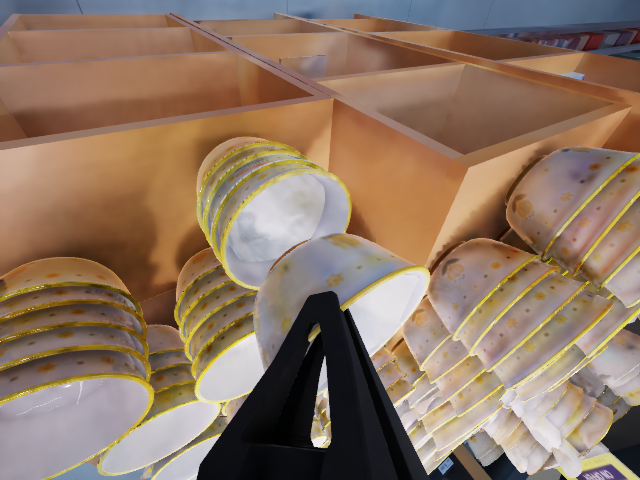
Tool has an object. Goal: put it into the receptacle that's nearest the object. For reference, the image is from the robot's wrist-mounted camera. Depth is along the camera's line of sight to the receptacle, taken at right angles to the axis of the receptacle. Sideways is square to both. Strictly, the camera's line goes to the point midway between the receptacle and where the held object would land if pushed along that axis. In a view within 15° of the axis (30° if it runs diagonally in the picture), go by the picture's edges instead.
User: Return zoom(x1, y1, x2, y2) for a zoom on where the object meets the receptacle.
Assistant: zoom(30, 60, 350, 380)
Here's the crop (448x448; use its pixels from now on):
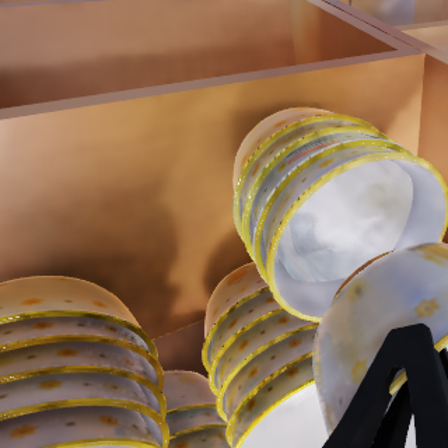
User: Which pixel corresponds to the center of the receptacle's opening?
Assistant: (369, 247)
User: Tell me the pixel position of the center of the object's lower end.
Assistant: (379, 293)
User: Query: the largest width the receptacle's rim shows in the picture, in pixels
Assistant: 195 px
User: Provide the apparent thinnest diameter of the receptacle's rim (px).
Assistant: 128 px
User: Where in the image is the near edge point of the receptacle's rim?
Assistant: (323, 185)
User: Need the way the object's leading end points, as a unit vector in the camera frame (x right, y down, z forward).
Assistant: [-0.57, -0.61, 0.55]
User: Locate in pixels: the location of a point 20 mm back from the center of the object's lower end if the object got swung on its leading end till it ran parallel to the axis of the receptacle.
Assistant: (399, 320)
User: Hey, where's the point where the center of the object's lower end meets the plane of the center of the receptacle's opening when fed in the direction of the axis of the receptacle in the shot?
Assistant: (349, 254)
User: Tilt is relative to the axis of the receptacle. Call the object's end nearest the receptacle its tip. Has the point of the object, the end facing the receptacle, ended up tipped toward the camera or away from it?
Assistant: Toward the camera
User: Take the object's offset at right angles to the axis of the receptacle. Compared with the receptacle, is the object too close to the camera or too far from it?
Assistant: Too close
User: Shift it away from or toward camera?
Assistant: Away
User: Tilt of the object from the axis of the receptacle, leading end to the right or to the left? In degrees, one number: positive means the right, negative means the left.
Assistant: -0.7
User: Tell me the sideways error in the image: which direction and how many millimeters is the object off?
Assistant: Left, 11.6 mm
